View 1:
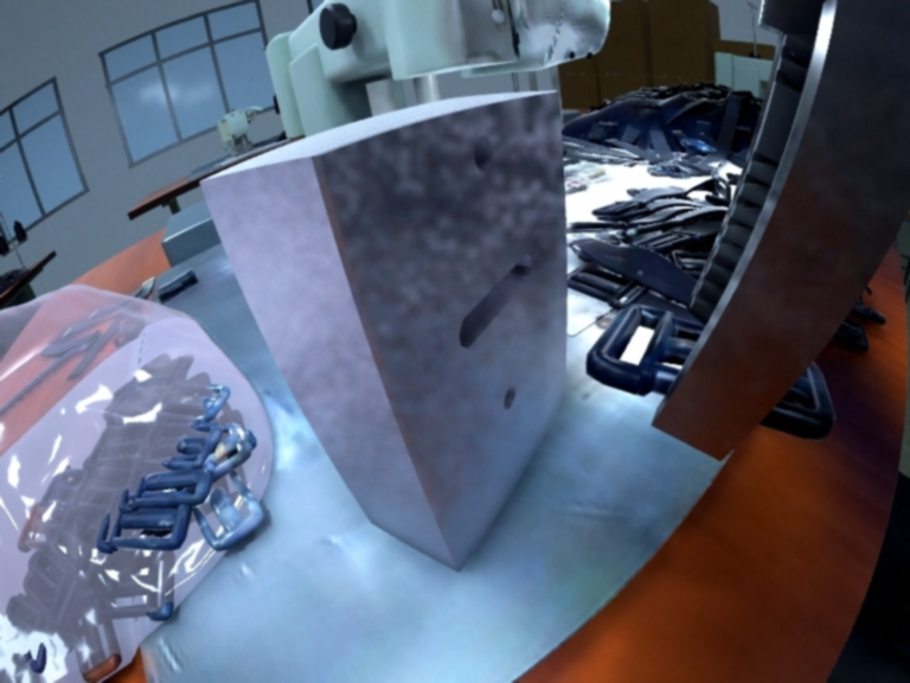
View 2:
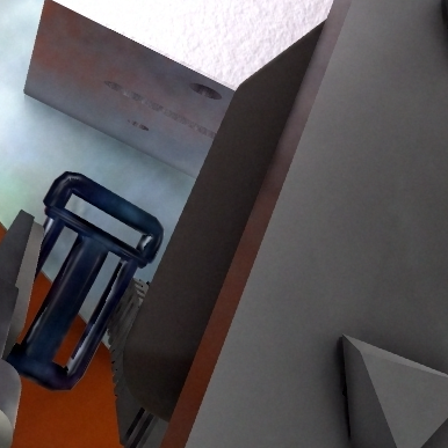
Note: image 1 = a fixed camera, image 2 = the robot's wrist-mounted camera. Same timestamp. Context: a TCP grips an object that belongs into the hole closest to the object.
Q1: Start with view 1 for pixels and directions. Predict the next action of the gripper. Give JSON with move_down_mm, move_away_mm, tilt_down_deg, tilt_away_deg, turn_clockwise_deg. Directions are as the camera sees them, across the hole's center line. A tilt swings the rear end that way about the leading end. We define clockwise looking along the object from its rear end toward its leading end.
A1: {"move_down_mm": -2.9, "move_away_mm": -0.4, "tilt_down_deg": -2, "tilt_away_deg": 2, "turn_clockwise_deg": -11}
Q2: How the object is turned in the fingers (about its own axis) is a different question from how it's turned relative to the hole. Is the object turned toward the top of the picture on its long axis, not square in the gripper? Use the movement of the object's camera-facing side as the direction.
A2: Yes
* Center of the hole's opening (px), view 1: (500, 296)
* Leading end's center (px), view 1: (604, 333)
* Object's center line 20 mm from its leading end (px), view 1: (709, 363)
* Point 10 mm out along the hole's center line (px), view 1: (547, 305)
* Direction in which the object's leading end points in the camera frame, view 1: [-0.81, -0.26, 0.53]
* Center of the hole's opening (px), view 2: (165, 111)
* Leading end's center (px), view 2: (118, 195)
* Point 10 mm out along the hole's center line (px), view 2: (147, 150)
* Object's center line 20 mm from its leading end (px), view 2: (76, 275)
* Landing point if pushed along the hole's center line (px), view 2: (157, 110)
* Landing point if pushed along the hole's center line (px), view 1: (498, 310)
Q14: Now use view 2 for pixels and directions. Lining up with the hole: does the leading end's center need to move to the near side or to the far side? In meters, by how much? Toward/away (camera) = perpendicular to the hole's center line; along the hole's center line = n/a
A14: 0.0023 m to the near side
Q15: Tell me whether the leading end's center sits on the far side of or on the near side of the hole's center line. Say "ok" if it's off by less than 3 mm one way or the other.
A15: ok
